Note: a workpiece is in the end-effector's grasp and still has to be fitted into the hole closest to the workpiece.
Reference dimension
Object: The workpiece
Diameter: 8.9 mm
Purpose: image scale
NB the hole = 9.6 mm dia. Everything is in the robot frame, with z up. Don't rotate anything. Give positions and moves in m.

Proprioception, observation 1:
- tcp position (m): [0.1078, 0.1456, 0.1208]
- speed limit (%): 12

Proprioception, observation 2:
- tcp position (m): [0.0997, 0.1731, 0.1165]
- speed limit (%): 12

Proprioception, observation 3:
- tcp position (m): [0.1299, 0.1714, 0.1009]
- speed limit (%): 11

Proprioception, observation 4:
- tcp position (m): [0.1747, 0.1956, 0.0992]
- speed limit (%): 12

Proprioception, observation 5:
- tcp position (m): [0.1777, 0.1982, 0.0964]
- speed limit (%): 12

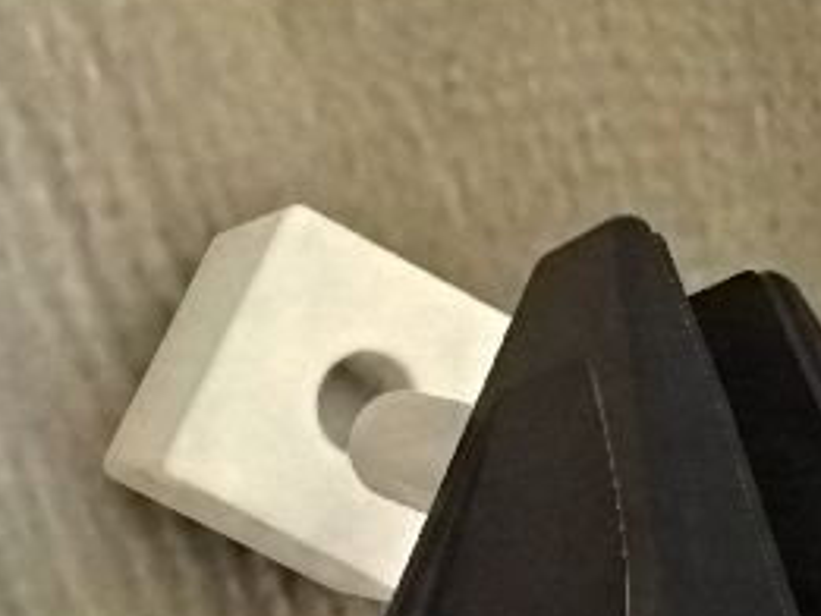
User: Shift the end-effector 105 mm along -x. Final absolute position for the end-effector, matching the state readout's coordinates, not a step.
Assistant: [0.0727, 0.1982, 0.0964]

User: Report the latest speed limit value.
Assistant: 12%
